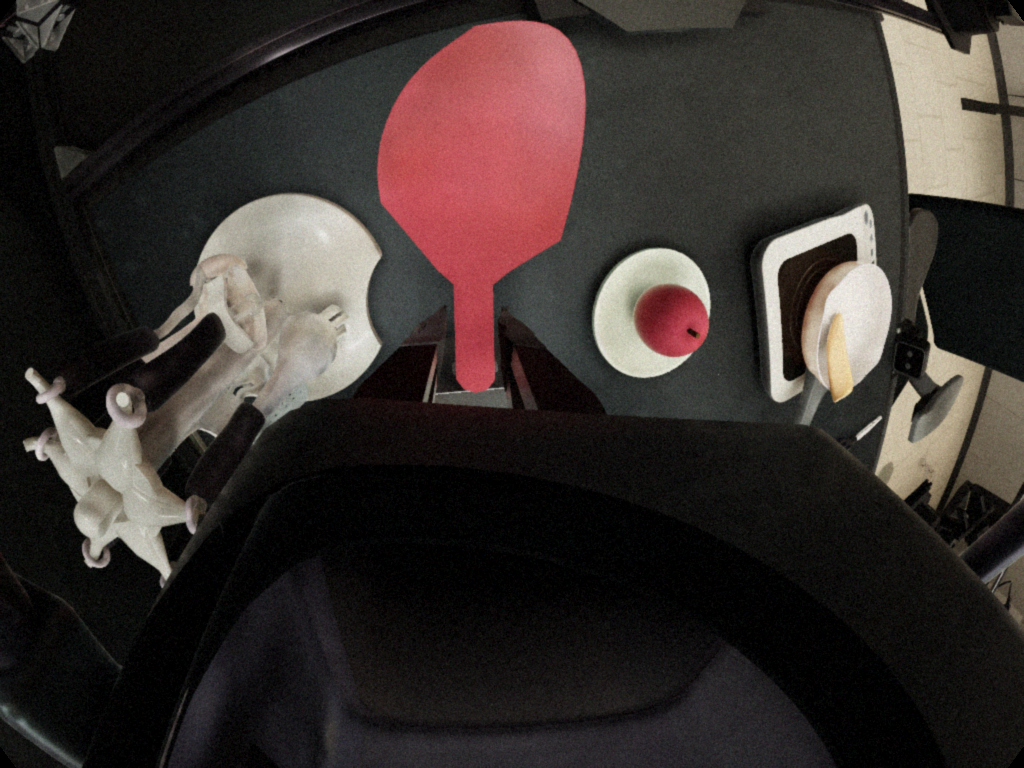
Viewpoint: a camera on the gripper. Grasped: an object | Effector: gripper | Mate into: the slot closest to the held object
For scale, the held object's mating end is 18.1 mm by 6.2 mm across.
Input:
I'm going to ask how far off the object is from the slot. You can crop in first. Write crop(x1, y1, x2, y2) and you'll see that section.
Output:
crop(340, 240, 570, 470)
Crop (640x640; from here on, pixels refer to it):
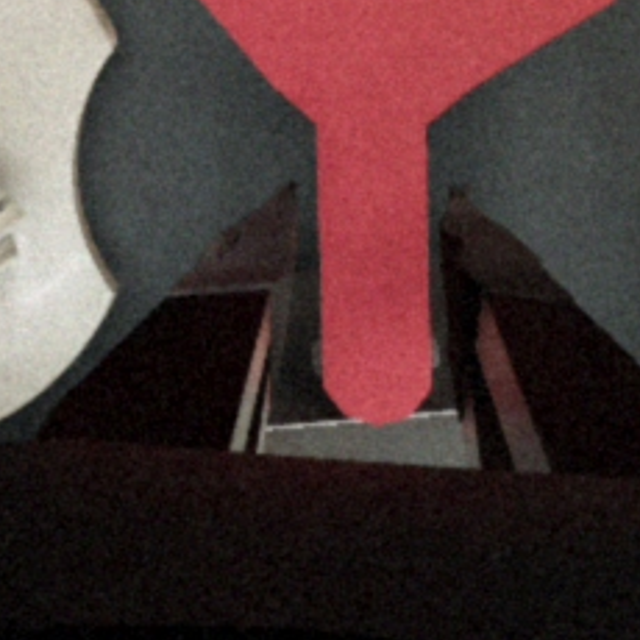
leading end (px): (374,410)
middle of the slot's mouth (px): (375,353)
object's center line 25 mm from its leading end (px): (379,319)
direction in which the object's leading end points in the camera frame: [-0.10, 0.57, 0.82]
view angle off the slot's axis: 41°
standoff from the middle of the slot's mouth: 1.6 mm
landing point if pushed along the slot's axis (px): (373,415)

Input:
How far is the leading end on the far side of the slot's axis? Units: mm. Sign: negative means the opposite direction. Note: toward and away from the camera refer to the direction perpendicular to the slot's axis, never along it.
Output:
-14.3

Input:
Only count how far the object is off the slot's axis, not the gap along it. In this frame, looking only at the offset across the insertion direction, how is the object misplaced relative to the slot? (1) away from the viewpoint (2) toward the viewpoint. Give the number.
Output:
2

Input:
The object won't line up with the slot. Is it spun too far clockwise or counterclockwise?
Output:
It's spun 9° too far clockwise.

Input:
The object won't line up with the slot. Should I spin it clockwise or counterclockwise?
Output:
Spin it 9° counterclockwise.

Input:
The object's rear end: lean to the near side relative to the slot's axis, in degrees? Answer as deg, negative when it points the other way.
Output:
4
